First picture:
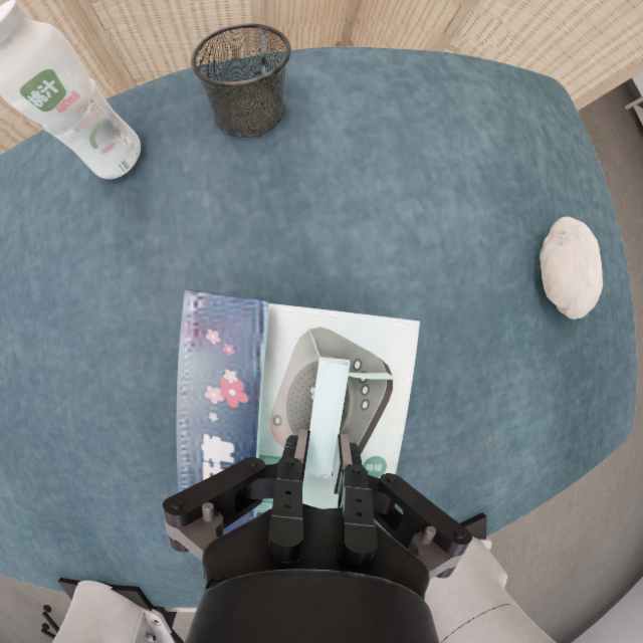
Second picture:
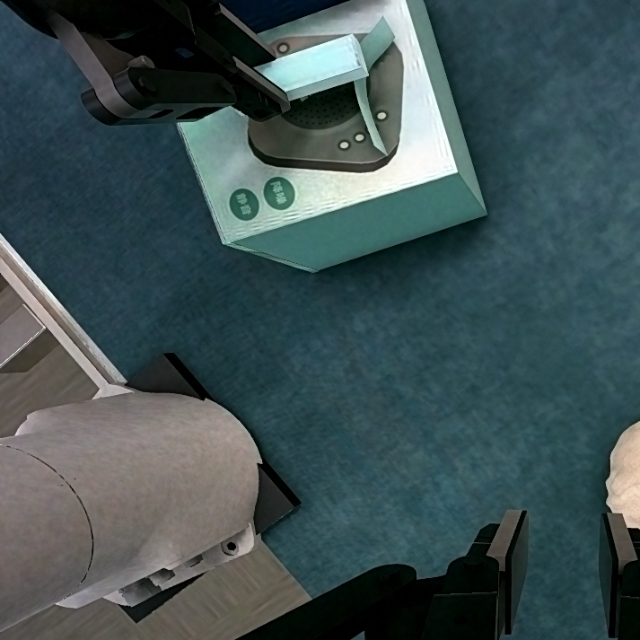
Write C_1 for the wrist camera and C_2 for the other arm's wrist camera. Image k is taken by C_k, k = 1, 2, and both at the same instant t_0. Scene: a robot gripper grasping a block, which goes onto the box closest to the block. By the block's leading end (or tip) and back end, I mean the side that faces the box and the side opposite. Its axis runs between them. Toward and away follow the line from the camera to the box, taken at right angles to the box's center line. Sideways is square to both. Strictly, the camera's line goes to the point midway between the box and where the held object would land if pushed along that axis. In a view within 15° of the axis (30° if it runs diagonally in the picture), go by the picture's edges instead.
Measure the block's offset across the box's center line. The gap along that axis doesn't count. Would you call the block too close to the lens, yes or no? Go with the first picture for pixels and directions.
Yes

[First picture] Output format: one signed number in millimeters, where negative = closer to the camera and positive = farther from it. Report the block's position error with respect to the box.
-13.3

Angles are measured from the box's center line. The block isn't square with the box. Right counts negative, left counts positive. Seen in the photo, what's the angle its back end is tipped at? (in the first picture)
7°

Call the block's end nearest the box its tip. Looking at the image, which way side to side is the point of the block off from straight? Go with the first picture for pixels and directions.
Right

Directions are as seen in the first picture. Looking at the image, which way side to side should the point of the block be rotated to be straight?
Left

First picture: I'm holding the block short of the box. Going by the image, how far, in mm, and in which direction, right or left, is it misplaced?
3.1 mm, left

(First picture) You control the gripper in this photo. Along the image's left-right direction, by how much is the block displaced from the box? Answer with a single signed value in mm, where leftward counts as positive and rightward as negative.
+3.1 mm

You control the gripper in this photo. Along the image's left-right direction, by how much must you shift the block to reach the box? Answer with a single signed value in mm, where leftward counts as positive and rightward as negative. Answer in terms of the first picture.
-3.1 mm
